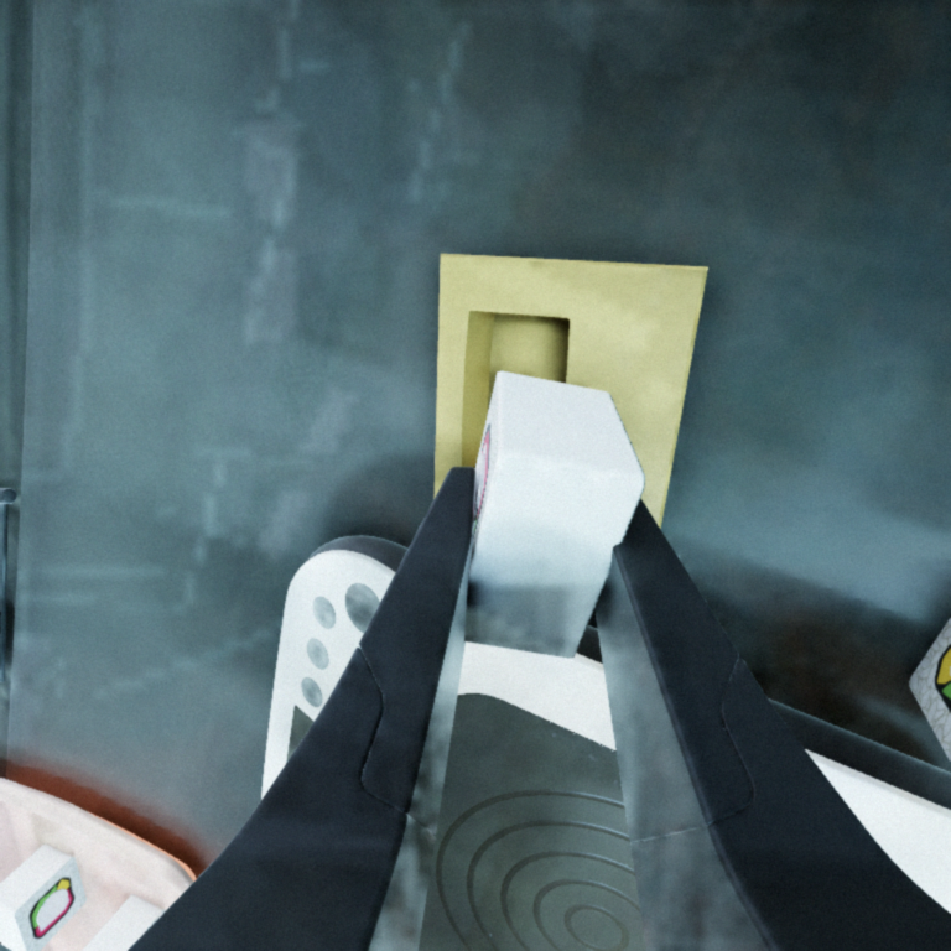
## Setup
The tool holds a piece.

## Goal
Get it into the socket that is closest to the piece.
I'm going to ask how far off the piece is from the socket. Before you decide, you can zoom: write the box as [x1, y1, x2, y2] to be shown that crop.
[330, 160, 820, 650]
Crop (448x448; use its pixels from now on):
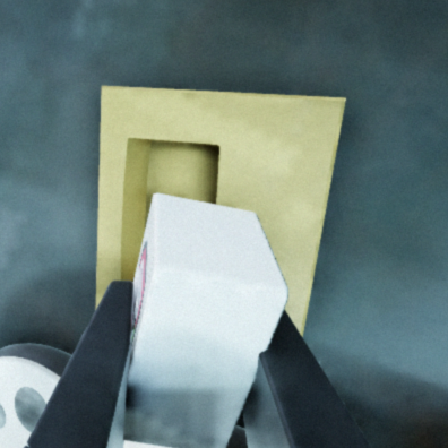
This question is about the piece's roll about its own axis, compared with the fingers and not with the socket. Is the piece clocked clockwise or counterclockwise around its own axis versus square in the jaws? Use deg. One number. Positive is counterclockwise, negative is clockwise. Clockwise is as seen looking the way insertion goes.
-11
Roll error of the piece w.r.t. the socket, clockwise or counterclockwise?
Clockwise
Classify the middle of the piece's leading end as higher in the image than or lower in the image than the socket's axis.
Lower
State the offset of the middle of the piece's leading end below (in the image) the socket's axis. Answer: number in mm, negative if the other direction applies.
+8.5
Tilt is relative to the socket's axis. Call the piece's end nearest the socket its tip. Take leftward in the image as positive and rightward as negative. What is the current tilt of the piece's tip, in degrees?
17°
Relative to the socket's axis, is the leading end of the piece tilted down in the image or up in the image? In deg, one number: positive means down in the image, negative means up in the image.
-12
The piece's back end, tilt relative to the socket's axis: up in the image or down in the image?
Down
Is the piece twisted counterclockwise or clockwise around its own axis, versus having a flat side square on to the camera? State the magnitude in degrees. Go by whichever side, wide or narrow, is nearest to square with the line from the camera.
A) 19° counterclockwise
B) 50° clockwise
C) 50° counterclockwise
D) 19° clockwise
D
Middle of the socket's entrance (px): [166, 224]
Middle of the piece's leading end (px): [182, 278]
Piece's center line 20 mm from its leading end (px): [188, 335]
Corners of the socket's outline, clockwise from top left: [125, 137], [222, 145], [205, 306], [118, 291]
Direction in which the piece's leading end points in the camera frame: [0.03, -0.52, 0.85]
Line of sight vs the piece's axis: 30°
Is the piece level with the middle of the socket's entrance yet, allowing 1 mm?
No
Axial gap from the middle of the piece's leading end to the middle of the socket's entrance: 12.4 mm
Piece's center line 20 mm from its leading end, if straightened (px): [155, 312]
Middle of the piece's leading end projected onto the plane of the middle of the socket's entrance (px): [195, 262]
